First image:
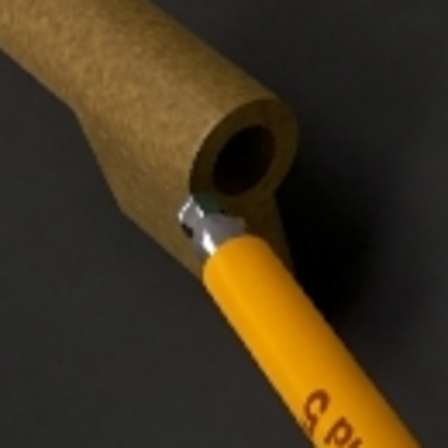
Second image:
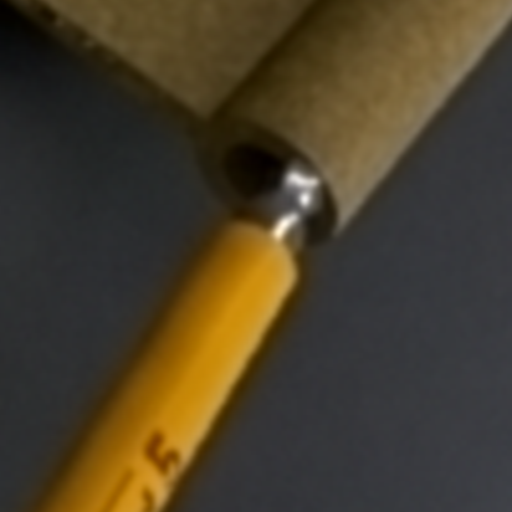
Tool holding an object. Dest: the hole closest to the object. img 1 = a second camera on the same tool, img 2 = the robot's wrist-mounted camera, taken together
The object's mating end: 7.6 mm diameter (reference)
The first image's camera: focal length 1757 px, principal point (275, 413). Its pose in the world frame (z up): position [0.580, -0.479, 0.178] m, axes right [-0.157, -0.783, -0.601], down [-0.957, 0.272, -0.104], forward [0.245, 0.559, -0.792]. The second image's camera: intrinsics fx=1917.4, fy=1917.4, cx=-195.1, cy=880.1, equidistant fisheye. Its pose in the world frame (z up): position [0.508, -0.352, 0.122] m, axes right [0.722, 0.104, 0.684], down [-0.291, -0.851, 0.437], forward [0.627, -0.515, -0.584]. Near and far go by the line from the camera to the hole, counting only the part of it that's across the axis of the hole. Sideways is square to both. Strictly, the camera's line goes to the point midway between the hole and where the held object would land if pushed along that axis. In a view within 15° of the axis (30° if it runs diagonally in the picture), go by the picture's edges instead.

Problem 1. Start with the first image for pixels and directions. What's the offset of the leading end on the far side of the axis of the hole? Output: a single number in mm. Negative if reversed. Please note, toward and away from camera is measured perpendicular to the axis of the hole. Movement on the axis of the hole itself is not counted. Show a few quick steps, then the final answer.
The first image: leading end at (193, 205), hole at (244, 161)
The second image: leading end at (301, 176), hole at (264, 183)
Let g be the gap along the axis, d the offset away from the first image's camera, and s the offset downward in the first image
s ≈ 7.1 mm
In the first image it looks -1.3 mm out along the axis: 0.78 g + 0.63 d - 0.01 s = -1.3
In the second image it looks 2.0 mm across the axis (right is positive): -0.9 d - 0.43 s = 2.0
Solving: g = 3.0 mm, d = -5.6 mm
Final answer: -5.6
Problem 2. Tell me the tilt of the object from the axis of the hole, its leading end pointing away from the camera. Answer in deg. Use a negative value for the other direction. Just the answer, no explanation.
11
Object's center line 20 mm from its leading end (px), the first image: (273, 315)
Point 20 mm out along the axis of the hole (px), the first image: (364, 256)
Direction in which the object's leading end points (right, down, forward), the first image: [-0.42, -0.61, 0.67]
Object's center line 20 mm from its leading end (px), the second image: (210, 326)
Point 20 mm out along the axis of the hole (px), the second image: (137, 333)
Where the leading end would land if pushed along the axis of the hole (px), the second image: (319, 155)
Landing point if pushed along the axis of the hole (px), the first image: (176, 191)
